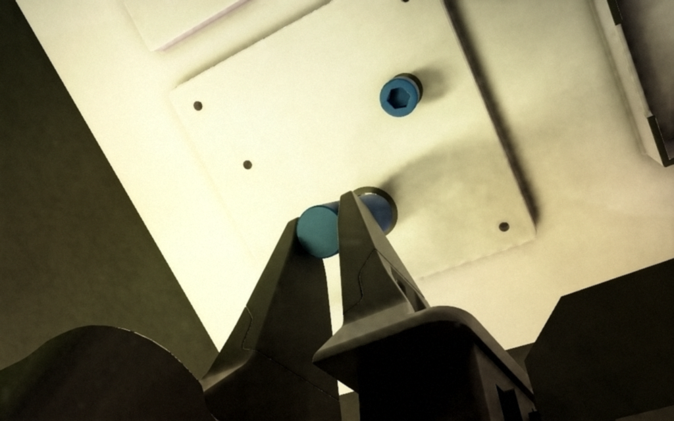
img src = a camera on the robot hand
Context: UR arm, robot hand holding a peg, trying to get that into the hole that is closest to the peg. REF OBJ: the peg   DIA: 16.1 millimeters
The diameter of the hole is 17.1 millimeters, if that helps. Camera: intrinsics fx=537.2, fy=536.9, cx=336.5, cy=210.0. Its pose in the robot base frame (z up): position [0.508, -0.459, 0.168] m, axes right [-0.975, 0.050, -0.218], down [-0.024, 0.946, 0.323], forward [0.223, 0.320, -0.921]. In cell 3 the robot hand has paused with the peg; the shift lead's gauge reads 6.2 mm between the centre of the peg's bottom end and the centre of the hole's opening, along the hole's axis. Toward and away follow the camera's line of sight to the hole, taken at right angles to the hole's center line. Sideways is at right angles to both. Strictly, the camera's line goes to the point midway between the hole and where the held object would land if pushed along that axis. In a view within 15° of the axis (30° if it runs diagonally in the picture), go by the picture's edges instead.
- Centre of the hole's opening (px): [369, 213]
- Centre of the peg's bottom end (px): [372, 214]
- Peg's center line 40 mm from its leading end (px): [331, 228]
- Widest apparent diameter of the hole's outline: 44 px
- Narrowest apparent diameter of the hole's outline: 40 px
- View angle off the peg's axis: 20°
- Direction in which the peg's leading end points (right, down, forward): [0.38, -0.10, 0.92]
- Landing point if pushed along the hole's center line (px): [375, 209]
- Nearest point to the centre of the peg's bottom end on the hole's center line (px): [366, 218]
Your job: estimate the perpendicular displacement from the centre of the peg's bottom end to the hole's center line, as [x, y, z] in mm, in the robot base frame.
[2.3, 1.7, 0.0]
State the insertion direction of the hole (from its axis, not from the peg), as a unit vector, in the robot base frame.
[0.00, 0.00, -1.00]
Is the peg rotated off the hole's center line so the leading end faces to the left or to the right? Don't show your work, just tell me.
Right
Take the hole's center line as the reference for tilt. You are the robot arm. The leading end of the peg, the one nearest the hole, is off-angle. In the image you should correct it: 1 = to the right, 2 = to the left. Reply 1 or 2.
2
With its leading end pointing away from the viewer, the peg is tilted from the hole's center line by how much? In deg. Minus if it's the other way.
7
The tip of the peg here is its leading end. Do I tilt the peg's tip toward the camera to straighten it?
Yes.
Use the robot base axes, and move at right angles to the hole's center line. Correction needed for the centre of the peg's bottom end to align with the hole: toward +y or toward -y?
+y
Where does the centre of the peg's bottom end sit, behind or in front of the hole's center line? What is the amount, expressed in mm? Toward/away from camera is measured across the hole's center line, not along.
In front, 3 mm
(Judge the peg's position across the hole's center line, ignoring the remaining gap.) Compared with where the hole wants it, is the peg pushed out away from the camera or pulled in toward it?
Pulled in
